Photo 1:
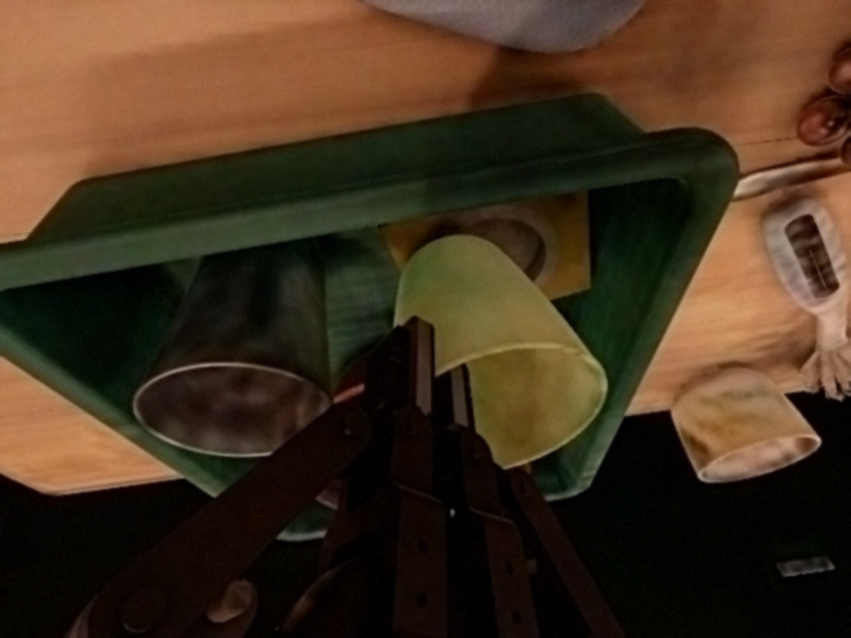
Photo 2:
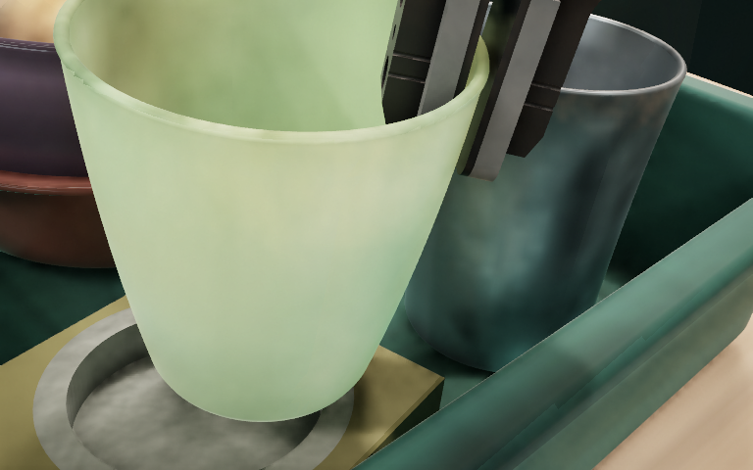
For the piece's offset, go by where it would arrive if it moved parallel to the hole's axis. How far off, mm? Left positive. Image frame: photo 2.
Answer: -14.7 mm
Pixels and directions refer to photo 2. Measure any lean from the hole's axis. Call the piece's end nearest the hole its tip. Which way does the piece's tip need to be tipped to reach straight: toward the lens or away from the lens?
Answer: Toward the lens, by 6°.
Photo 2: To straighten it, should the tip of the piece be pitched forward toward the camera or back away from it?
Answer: The tip should be pitched forward toward the camera.
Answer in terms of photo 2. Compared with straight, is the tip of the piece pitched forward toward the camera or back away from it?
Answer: The tip is pitched back away from the camera.
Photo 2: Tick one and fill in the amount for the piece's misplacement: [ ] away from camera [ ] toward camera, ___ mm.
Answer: Away from camera, 10.9 mm
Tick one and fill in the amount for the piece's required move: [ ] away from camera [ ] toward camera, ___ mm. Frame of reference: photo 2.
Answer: Toward camera, 10.9 mm
